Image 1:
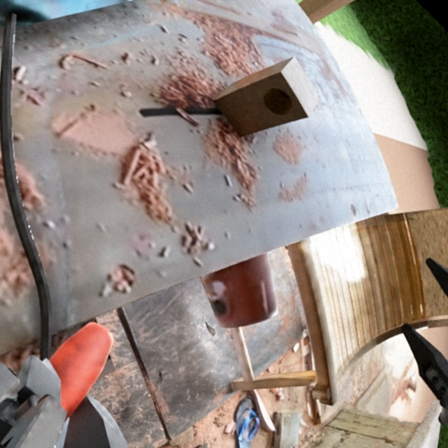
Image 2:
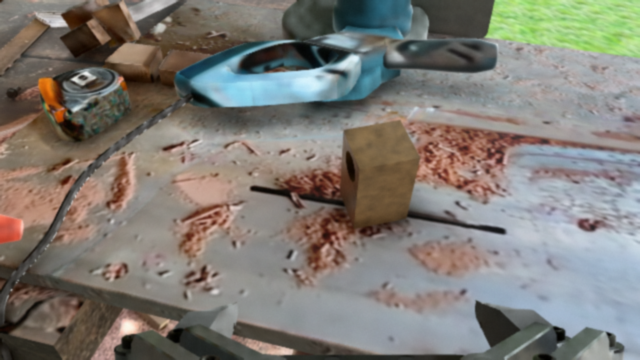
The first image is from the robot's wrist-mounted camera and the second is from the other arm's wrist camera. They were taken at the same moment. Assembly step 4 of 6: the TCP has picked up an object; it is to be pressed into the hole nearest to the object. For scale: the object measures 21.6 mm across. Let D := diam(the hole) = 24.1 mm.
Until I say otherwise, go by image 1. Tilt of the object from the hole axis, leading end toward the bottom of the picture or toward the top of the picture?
down
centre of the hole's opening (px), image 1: (277, 101)
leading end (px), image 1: (100, 333)
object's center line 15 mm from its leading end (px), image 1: (82, 357)
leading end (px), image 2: (20, 229)
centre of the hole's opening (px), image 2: (350, 166)
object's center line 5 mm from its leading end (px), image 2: (12, 229)
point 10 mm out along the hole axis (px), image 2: (337, 168)
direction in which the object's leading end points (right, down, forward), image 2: [0.96, 0.06, 0.27]
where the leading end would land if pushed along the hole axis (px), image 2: (350, 167)
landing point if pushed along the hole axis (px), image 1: (277, 102)
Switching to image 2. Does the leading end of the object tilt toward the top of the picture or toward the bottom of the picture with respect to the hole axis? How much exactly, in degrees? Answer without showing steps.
14 deg down
